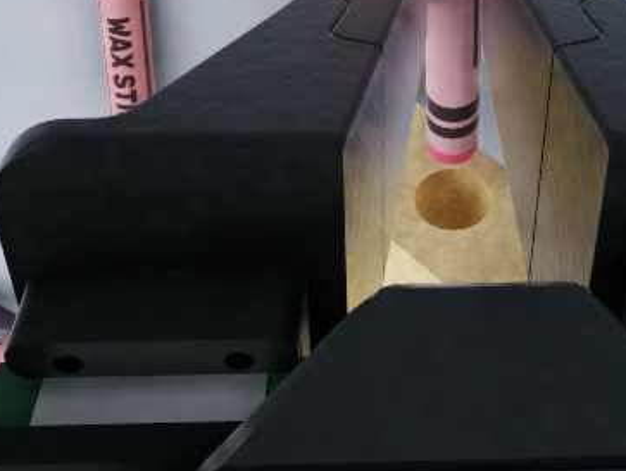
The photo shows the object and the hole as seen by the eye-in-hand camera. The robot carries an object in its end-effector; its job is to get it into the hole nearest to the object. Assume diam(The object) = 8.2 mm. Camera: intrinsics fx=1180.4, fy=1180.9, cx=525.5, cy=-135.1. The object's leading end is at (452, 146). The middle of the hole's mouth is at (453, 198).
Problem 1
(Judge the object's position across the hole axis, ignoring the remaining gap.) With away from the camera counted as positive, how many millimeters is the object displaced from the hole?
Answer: 5 mm

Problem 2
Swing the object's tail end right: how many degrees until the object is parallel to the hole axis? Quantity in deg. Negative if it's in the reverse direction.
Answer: 0.4

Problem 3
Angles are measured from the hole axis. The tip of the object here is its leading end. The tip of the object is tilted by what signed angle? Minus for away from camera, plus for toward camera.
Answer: -3.3°

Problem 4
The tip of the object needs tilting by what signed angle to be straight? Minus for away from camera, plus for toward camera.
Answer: +3.3°

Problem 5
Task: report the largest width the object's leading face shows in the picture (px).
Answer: 50 px

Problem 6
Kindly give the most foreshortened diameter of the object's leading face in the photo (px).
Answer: 39 px

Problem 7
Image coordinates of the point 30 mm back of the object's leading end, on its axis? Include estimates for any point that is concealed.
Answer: (454, 12)

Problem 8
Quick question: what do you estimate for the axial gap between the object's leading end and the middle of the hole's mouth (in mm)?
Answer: 7 mm

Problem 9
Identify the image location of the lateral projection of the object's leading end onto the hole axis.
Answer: (454, 168)

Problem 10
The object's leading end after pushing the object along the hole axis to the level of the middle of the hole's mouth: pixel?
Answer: (451, 176)

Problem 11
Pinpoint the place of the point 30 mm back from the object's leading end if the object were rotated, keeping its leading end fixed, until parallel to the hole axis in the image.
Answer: (455, 4)
